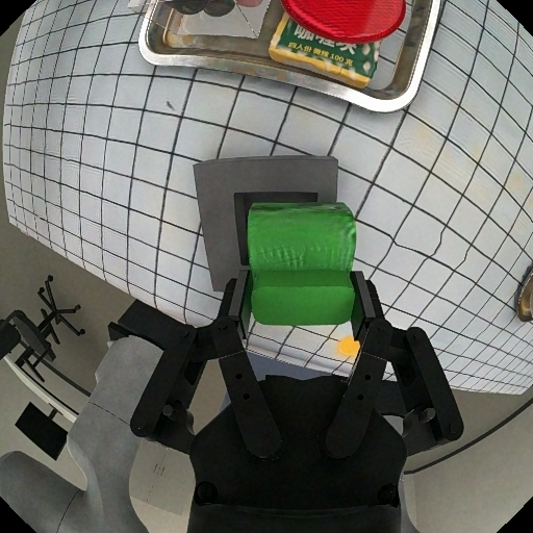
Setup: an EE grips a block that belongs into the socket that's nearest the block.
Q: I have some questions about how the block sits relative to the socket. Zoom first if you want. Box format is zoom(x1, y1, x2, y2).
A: zoom(160, 120, 380, 340)
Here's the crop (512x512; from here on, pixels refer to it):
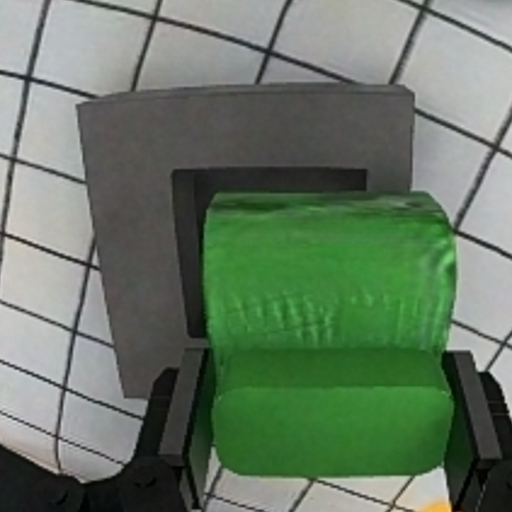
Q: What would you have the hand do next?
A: Swing the block's back end 4° left, pivoting on its leading end. Move the block 18.4 mm left and 4.1 mm to the far side. Then push it straight in.
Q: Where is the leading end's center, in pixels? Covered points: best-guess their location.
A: (322, 287)
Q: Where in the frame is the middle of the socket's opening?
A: (271, 259)
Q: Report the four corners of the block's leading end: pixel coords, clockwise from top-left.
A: (213, 191), (429, 190), (413, 372), (227, 372)
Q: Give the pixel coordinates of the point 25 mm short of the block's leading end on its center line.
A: (325, 324)
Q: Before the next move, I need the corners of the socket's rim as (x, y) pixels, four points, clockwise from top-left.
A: (168, 169), (371, 168), (363, 345), (186, 338)
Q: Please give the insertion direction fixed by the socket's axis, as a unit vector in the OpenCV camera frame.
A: [0.15, -0.50, 0.85]
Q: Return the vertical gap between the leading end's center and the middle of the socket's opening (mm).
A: 23.3
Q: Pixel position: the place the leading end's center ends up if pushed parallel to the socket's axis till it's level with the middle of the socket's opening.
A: (324, 259)
